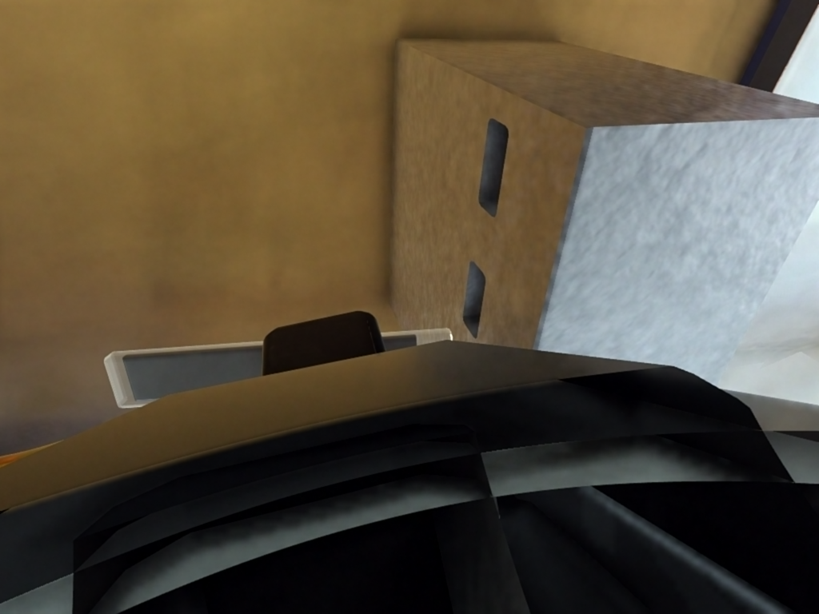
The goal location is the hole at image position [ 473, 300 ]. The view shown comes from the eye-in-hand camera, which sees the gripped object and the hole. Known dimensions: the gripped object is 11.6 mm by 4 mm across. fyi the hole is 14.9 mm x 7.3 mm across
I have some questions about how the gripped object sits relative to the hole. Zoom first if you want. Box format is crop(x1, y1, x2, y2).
crop(410, 200, 710, 500)
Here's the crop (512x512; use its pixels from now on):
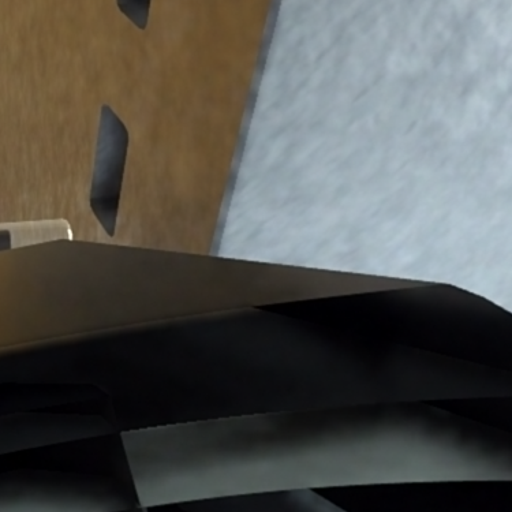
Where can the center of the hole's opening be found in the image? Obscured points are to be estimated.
[107, 171]
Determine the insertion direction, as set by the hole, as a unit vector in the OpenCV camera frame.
[0.95, -0.14, 0.27]
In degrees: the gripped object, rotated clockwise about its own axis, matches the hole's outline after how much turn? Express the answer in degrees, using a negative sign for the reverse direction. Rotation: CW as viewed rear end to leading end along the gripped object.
16
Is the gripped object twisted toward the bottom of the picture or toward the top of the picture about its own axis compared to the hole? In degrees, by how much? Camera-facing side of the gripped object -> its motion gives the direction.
up, 16°
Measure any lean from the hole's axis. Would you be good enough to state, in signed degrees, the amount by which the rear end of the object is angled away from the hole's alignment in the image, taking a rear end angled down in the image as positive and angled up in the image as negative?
-5°
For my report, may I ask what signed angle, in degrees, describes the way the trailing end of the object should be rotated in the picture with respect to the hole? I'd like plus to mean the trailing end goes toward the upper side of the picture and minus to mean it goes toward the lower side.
-5°
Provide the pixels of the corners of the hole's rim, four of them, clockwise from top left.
[102, 98], [130, 131], [112, 241], [88, 205]
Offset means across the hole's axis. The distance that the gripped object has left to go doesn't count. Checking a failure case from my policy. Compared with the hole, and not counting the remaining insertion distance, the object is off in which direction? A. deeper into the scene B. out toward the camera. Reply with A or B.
A
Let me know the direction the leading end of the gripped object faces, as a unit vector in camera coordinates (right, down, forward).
[1.00, -0.07, -0.01]
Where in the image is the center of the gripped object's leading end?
[71, 267]
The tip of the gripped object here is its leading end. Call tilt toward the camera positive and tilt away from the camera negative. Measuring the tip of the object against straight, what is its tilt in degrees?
+16°
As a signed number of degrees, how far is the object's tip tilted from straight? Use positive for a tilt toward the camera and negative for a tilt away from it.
+16°
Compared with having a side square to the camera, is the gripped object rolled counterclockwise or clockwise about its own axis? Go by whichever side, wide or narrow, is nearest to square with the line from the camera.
clockwise
